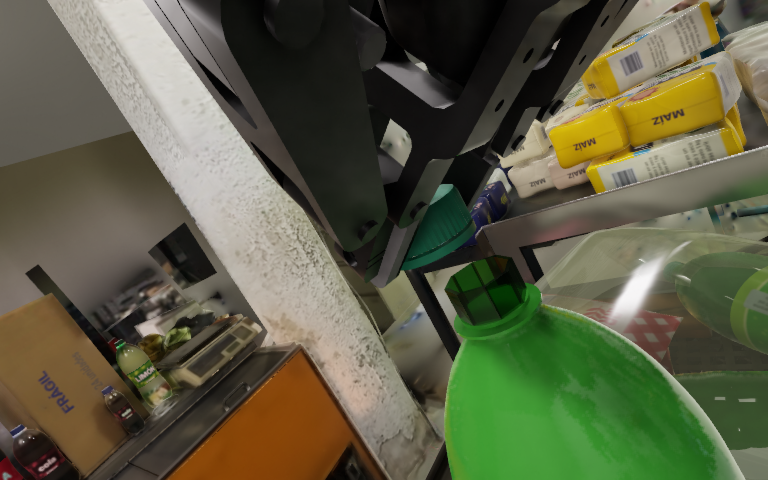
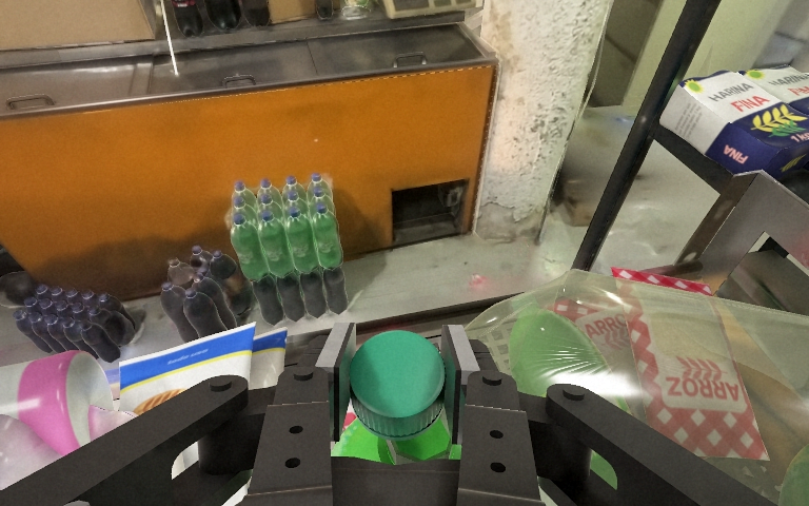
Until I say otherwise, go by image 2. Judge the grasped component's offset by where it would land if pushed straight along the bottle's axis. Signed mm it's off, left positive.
9 mm

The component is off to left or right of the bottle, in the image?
Left

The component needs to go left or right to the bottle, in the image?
Right

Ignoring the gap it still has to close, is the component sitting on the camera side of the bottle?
No
